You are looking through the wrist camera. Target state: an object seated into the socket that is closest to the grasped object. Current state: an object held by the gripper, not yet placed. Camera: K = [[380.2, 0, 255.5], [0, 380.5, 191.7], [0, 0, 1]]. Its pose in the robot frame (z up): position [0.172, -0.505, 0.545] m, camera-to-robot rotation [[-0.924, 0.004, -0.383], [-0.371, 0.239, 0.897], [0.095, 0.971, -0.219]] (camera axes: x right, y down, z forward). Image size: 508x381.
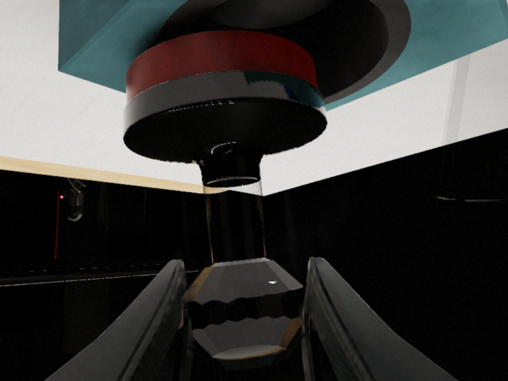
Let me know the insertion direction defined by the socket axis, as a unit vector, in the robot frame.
[0.00, 0.00, -1.00]
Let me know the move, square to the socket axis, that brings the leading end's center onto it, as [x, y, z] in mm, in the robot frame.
[-15.4, -5.1, 0.0]
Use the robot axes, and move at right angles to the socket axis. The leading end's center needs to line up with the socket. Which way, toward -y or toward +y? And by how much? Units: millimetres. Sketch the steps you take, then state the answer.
Move to the right ≈ 16.2 mm, along [-0.91, -0.41, 0.00]
Move further from the camera ≈ 1.7 mm, along [-0.41, 0.91, 0.00]
y: 16.2 × -0.41 + 1.7 × 0.91 = -5.1 mm
=> 5.1 mm -y
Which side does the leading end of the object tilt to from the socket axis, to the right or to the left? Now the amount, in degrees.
0°
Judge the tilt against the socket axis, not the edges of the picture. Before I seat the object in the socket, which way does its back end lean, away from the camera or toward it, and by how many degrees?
Away from the camera, by 4 degrees.
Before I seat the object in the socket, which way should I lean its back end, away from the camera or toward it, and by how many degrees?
Toward the camera, by 4 degrees.
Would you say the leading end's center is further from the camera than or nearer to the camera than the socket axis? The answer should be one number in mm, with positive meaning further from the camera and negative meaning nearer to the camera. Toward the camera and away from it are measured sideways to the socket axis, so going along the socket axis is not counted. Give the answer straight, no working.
-1.7
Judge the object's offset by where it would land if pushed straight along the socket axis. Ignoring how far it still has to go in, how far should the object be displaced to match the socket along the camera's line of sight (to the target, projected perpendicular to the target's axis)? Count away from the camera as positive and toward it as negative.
+1.7 mm
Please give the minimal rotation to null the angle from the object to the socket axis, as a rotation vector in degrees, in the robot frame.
[4, 2, 0]
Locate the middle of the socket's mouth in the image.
(280, 63)
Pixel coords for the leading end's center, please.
(222, 82)
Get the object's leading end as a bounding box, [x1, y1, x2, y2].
[125, 29, 314, 115]
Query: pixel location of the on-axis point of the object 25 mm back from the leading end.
(231, 173)
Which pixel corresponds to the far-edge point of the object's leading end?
(231, 114)
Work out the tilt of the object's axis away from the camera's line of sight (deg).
65
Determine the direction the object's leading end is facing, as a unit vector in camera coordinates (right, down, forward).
[-0.11, -0.98, 0.15]
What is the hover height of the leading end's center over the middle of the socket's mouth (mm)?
4.7
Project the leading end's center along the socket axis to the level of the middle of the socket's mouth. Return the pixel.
(221, 66)
